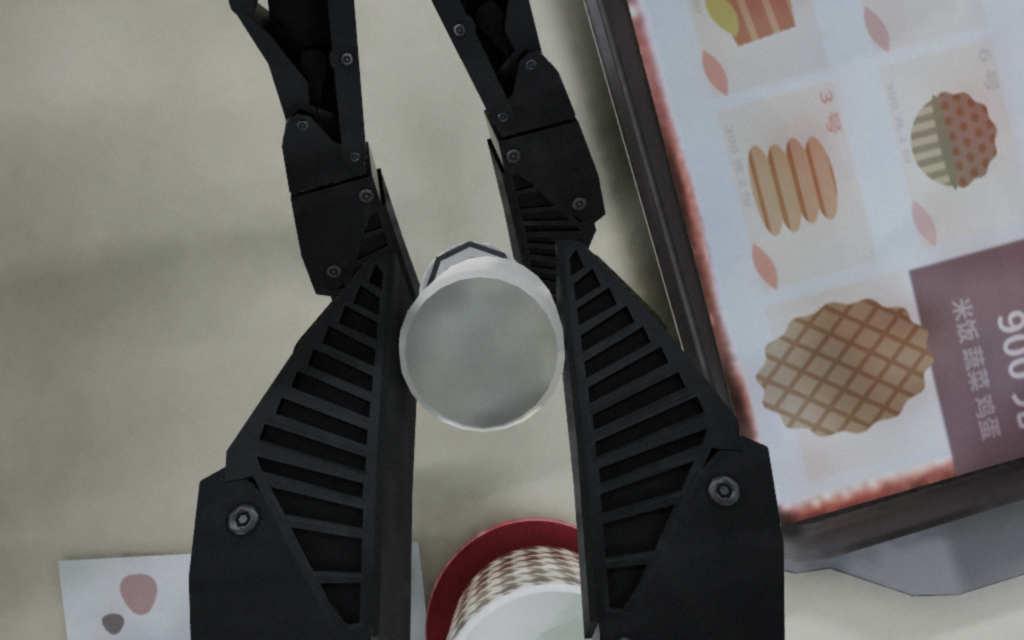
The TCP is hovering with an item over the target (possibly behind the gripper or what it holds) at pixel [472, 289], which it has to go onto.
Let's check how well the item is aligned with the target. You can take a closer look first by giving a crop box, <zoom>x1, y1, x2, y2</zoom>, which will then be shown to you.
<zoom>350, 180, 620, 450</zoom>
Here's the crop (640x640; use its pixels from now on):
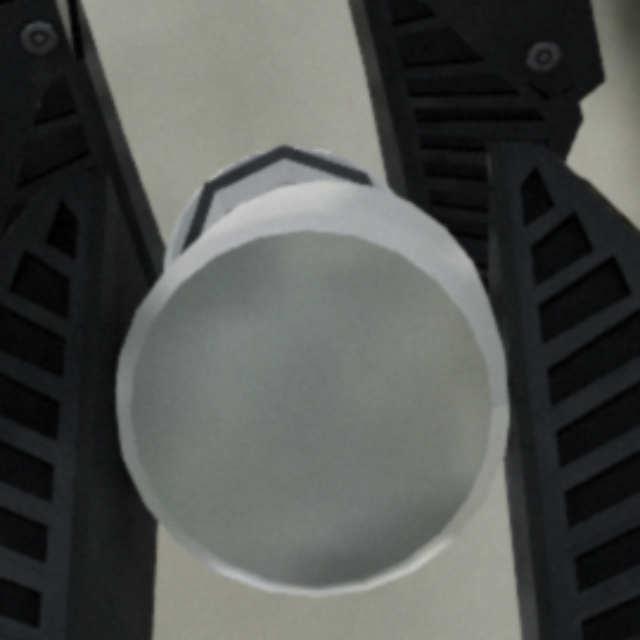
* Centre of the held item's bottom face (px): [328, 348]
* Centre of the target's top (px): [291, 259]
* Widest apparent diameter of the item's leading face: 337 px
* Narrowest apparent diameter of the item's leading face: 328 px
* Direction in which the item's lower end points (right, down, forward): [0.02, -0.17, 0.99]
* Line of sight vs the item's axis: 11°
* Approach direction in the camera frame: [-0.04, 0.02, 1.00]
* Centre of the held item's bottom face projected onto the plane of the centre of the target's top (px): [325, 351]
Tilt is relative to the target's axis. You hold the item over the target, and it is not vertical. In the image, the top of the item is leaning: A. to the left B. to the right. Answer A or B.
A
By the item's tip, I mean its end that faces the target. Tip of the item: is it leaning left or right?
Right.
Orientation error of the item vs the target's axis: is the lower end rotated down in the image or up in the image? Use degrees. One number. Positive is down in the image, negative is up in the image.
-11
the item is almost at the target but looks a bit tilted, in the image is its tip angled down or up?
its tip is angled up.
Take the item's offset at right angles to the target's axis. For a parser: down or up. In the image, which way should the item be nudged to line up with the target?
up
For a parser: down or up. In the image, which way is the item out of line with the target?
down
